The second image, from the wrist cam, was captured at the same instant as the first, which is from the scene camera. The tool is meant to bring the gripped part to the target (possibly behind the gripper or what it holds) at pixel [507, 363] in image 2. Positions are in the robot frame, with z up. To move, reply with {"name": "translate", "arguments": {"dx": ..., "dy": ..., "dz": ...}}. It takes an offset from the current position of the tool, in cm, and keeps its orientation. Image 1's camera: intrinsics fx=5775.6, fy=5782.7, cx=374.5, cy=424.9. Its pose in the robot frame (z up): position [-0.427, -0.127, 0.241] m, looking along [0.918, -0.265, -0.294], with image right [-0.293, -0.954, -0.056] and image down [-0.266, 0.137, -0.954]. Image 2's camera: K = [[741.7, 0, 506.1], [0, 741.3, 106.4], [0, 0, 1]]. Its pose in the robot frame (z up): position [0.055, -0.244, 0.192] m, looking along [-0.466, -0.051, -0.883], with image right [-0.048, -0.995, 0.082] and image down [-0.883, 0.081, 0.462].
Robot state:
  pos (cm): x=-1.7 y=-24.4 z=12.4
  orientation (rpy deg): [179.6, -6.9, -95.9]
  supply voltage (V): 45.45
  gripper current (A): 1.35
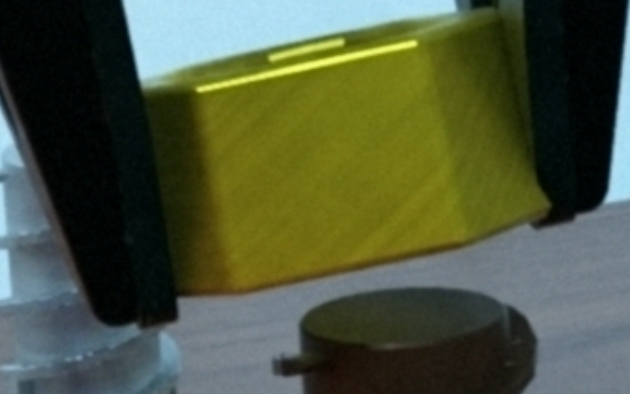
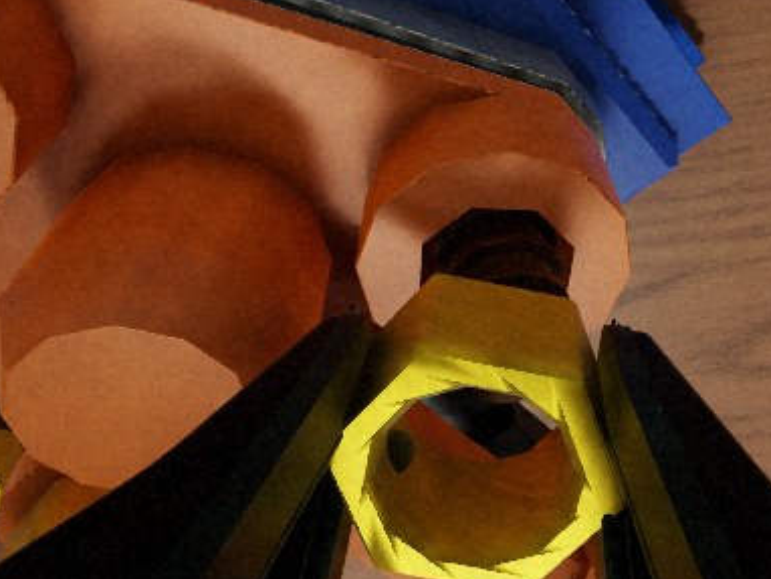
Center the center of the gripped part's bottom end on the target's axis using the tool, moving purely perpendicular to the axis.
{"name": "translate", "arguments": {"dx": -0.2, "dy": -0.4, "dz": 0.0}}

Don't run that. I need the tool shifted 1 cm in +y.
{"name": "translate", "arguments": {"dx": 0.0, "dy": 1.0, "dz": 0.0}}
